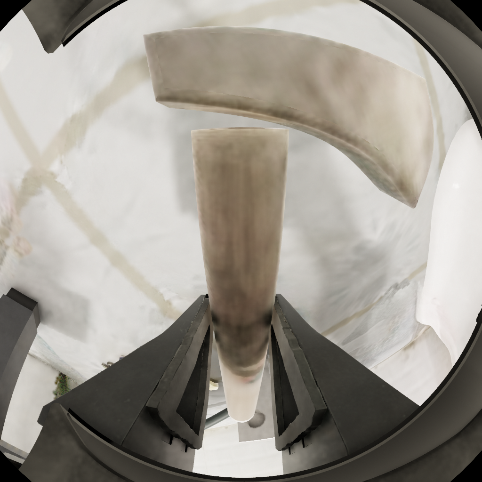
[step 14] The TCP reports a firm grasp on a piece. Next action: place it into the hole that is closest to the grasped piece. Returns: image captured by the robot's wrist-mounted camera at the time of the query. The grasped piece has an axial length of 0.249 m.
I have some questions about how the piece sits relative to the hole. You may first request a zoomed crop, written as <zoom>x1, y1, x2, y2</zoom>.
<zoom>170, 360, 280, 470</zoom>
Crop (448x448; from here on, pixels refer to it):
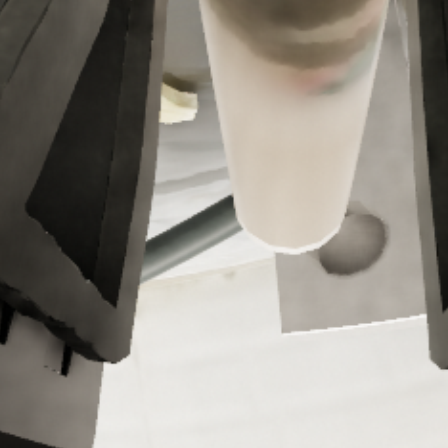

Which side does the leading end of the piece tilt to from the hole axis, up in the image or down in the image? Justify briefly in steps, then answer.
Leading end at [290, 205]
50 mm back along its center line: [284, 140]
If it were straight, that would be at [227, 151]
The difference has a component of 10.1 px up in the image
At about 4.65 px/mm, that's 10.1 / 4.65 = 2.2 mm
Its rear end leans asin(2.2 / 50) = 3° that way, so its leading end points down in the image
=> down

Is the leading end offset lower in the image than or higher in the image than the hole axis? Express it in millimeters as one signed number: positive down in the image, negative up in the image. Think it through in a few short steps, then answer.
Leading end at [290, 205], hole at [344, 237]
Gap along the axis ≈ 82.5 mm
Pushed straight in, it lands at [355, 256]
Its miss has a component of 20.0 px down in the image
Scale that way ≈ 2.83 px/mm
Offset = 20.0 / 2.83 = 7.1 mm
=> 7.1

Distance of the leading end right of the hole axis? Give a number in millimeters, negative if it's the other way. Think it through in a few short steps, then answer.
Leading end at [290, 205], hole at [344, 237]
Gap along the axis ≈ 82.5 mm
Pushed straight in, it lands at [355, 256]
Its miss has a component of 10.4 px right
Scale that way ≈ 3.17 px/mm
Offset = 10.4 / 3.17 = 3.3 mm
=> 3.3

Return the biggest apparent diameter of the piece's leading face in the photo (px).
110 px

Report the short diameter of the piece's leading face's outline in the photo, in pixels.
95 px

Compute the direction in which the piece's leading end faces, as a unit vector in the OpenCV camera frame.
[0.03, 0.86, 0.50]

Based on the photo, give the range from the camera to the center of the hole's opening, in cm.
31.3 cm

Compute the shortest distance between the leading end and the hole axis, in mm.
7.8 mm

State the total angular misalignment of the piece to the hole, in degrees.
13°
